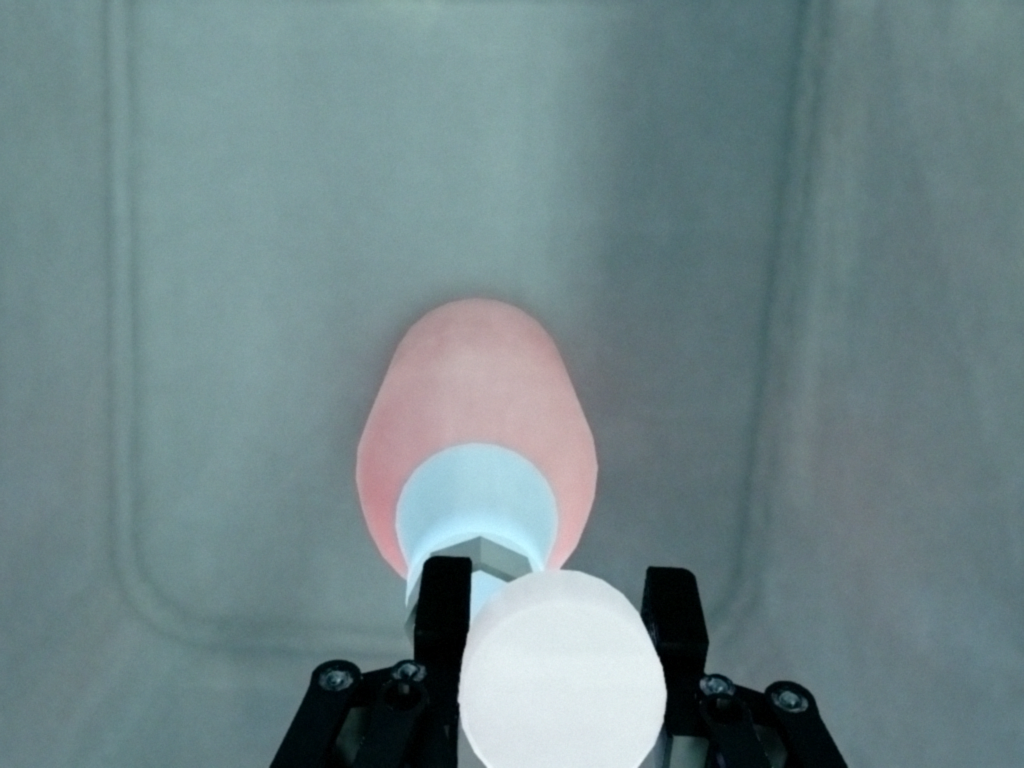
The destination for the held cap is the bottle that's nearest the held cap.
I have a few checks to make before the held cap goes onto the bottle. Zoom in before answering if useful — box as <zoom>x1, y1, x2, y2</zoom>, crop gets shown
<zoom>200, 228, 740, 768</zoom>
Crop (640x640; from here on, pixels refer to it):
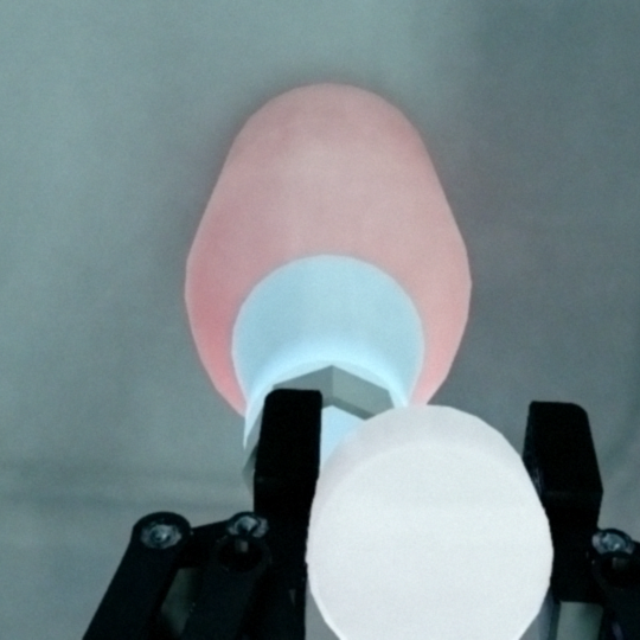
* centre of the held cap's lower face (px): (423, 515)
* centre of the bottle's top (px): (327, 477)
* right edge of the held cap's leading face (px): (536, 506)
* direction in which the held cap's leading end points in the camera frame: [-0.01, -0.07, 1.00]
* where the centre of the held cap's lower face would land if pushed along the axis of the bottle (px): (416, 467)
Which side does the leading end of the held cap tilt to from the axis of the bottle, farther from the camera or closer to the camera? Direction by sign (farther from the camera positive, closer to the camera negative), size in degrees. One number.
8
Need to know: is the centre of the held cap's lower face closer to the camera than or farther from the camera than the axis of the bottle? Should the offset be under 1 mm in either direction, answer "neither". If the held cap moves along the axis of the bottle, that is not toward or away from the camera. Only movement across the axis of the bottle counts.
neither
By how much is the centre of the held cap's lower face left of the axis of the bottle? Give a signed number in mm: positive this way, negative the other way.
-12.9
